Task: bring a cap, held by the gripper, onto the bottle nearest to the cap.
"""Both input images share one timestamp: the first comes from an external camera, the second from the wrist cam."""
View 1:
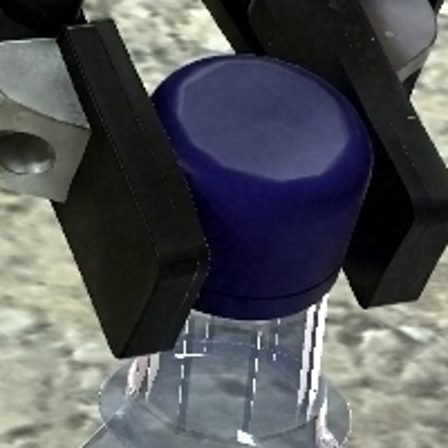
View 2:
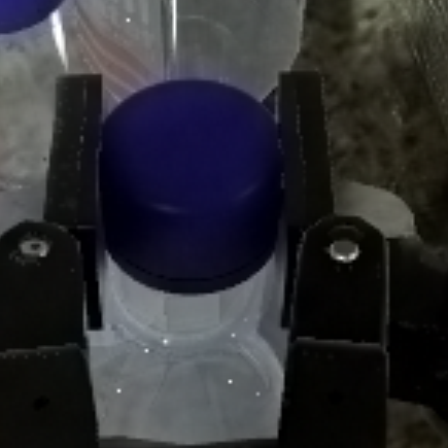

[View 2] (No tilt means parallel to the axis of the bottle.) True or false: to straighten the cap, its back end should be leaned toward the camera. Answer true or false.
true
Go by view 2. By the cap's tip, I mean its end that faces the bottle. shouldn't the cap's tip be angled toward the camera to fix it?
no
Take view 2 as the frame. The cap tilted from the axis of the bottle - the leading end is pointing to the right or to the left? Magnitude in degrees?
0 deg
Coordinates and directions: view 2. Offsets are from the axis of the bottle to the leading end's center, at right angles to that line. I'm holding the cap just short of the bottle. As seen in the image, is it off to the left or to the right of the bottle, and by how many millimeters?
To the right, 1.8 mm
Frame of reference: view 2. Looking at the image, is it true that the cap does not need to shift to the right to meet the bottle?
Yes
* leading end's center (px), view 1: (228, 239)
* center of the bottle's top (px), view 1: (238, 282)
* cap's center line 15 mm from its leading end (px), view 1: (254, 153)
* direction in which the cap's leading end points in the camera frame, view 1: [-0.21, 0.74, 0.64]
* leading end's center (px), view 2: (191, 222)
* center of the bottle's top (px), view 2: (181, 234)
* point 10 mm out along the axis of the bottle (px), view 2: (180, 210)
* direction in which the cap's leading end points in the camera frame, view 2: [0.01, 0.64, 0.77]
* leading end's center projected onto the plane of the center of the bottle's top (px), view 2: (191, 237)
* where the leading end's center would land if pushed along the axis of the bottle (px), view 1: (224, 282)
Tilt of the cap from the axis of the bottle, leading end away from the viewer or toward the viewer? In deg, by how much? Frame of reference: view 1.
away, 14 deg
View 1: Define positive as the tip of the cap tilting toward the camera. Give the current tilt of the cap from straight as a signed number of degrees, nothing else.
-14
